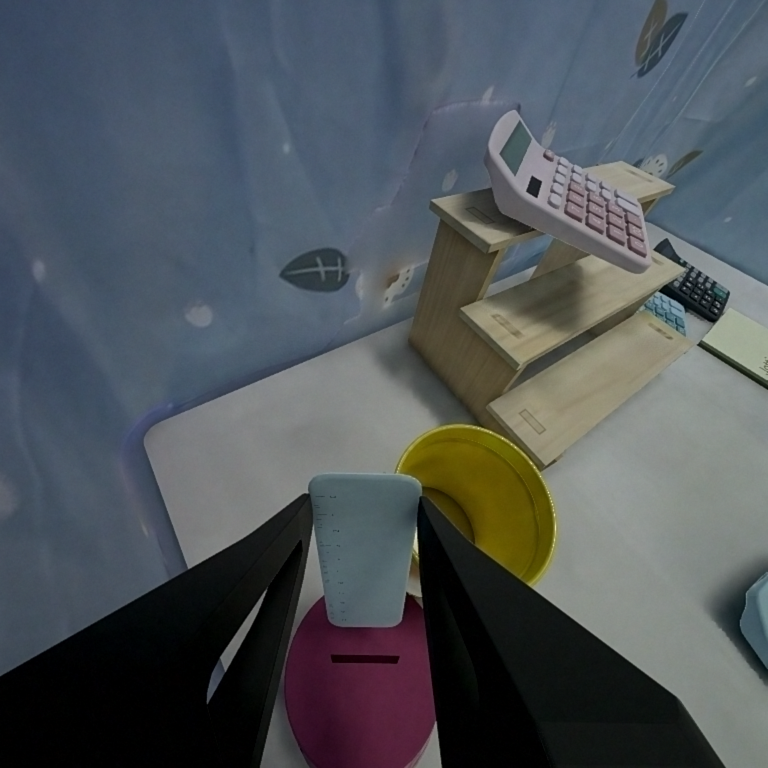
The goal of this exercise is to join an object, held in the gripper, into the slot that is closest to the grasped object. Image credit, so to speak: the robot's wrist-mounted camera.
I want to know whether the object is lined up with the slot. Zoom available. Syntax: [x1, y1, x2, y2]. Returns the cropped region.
[270, 440, 540, 710]
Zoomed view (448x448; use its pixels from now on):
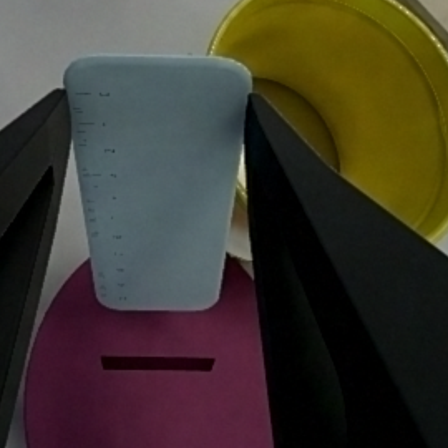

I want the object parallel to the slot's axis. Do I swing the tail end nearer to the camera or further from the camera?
Further

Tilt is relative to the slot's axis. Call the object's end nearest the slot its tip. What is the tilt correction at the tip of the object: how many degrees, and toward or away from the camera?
3° toward the camera

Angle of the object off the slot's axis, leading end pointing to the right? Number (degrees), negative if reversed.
-1

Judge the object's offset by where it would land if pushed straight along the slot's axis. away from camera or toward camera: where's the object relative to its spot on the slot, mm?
away from camera, 3.0 mm

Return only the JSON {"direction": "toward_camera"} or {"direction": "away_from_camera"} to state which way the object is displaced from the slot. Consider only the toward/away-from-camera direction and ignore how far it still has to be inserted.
{"direction": "away_from_camera"}

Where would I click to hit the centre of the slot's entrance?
[157, 363]

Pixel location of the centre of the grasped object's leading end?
[157, 309]

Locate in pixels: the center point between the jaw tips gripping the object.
[158, 114]

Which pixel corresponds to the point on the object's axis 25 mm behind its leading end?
[157, 274]

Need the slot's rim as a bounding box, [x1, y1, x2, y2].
[98, 355, 214, 371]

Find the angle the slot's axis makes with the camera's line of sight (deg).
18

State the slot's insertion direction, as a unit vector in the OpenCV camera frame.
[-0.02, 0.86, 0.51]

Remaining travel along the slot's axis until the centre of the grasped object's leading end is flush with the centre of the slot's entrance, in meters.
0.0331 m

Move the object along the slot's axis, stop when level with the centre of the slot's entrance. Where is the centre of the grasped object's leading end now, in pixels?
[158, 352]

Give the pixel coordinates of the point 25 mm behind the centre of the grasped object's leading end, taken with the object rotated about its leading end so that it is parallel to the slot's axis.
[156, 269]
